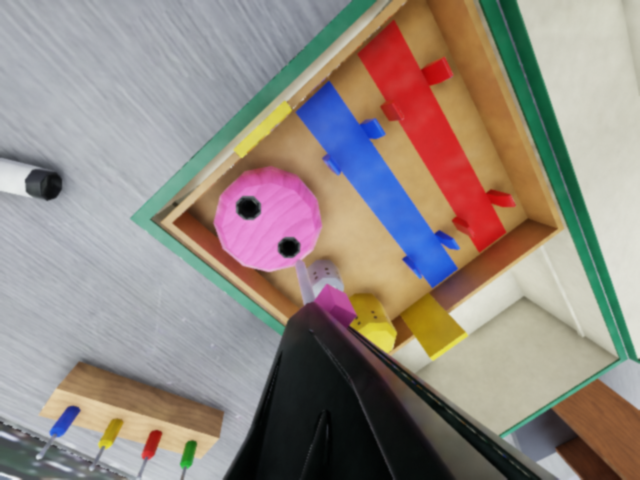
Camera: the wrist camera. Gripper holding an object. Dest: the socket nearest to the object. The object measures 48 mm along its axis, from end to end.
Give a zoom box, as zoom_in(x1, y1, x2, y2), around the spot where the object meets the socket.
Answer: zoom_in(260, 220, 360, 320)
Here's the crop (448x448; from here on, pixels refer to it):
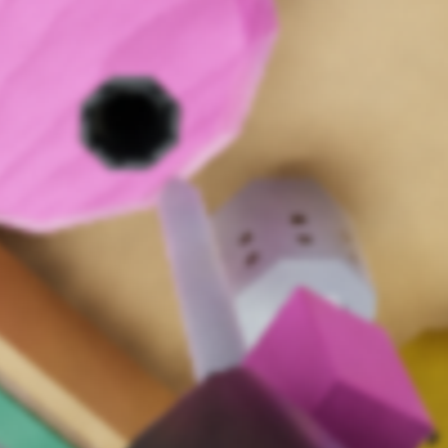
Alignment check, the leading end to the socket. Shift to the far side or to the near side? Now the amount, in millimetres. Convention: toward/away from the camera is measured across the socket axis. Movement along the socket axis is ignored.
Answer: 3.0 mm to the near side
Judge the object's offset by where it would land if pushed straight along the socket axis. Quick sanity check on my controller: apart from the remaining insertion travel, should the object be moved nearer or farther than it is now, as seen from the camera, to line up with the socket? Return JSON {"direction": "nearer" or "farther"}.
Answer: {"direction": "nearer"}
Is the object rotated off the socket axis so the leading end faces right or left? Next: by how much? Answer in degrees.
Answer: 2 deg left
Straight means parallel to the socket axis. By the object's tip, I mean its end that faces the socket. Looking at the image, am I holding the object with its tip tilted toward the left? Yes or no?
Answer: Yes
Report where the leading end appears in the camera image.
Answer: [174, 183]
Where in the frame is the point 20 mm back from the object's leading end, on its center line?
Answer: [203, 293]
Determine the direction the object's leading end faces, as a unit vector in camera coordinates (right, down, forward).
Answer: [-0.19, -0.35, 0.92]
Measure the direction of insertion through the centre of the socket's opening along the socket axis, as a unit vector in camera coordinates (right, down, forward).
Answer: [-0.16, -0.38, 0.91]
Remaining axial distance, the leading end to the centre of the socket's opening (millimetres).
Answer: 8.3 mm
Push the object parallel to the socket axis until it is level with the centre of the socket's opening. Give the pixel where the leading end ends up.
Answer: [167, 145]
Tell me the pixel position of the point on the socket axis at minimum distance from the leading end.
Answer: [135, 160]
